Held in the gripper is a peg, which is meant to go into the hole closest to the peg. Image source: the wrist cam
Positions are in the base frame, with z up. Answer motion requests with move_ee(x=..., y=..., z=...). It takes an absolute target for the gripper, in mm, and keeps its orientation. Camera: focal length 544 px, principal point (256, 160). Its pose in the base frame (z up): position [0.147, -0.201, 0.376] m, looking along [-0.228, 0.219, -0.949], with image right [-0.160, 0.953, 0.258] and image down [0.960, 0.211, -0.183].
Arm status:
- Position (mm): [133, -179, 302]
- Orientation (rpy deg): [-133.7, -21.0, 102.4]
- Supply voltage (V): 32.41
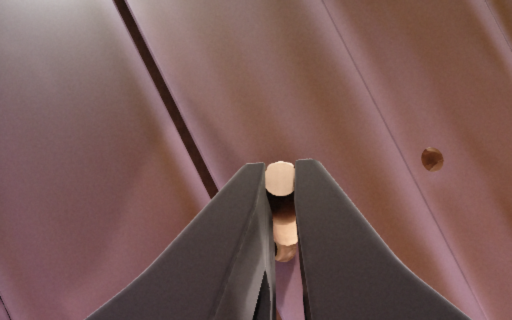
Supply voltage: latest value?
32.41 V
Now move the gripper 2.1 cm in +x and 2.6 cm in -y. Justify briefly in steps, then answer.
Now at [133, -179, 302]
Move by [21, -26, 0]
x: 133 + 21 = 154
y: -179 - 26 = -205
z: 302 + 0 = 302
So: move_ee(x=154, y=-205, z=302)
